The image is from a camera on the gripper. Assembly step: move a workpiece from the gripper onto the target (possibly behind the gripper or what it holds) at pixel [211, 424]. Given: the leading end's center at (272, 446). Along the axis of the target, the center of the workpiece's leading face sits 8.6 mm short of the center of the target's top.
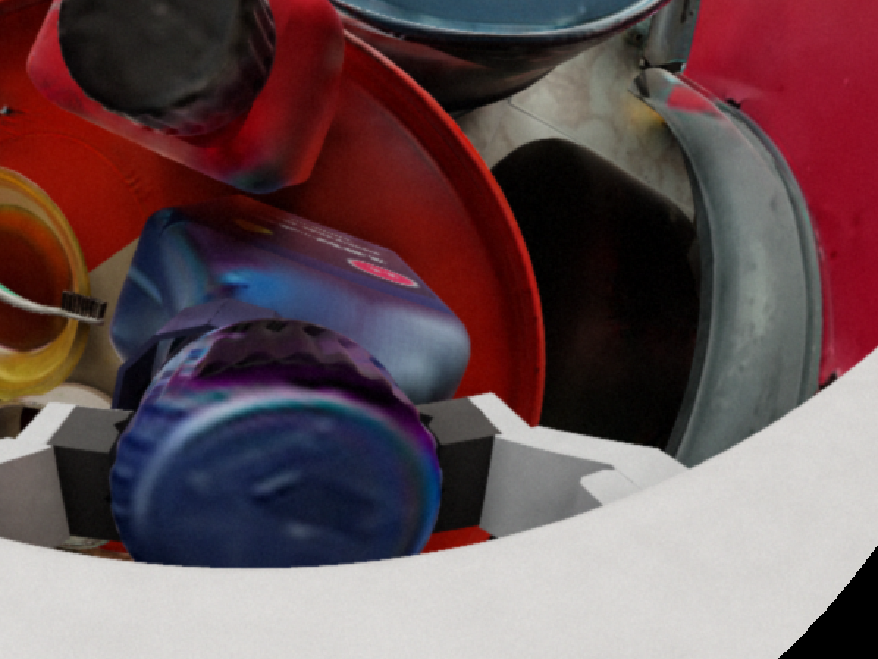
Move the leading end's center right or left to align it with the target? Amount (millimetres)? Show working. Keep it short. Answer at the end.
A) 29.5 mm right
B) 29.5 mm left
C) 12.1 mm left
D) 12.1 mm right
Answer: Leading end at (272, 446), target at (211, 424)
Gap along the axis ≈ 8.6 mm
Pushed straight on, it lands at (277, 425)
Its miss has a component of 62.7 px right
Scale that way ≈ 5.17 px/mm
Offset = 62.7 / 5.17 = 12.1 mm
Answer: C
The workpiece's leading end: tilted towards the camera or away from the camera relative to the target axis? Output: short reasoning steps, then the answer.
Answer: Leading end at (272, 446)
20 mm back along its center line: (276, 493)
If it were straight, that would be at (258, 508)
The difference has a component of 17.8 px towards the camera
At about 5.3 px/mm, that's 17.8 / 5.3 = 3.4 mm
Its rear end leans asin(3.4 / 20) = 10° that way, so its leading end points away from the camera
Answer: away
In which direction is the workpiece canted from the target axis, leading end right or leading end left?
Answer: left
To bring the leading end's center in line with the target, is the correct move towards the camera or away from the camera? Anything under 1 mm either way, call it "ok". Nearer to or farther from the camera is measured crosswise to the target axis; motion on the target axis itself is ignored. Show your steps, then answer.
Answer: Leading end at (272, 446), target at (211, 424)
Gap along the axis ≈ 8.6 mm
Pushed straight on, it lands at (277, 425)
Its miss has a component of 18.1 px towards the camera
Scale that way ≈ 4.3 px/mm
Offset = 18.1 / 4.3 = 4.2 mm
Answer: away
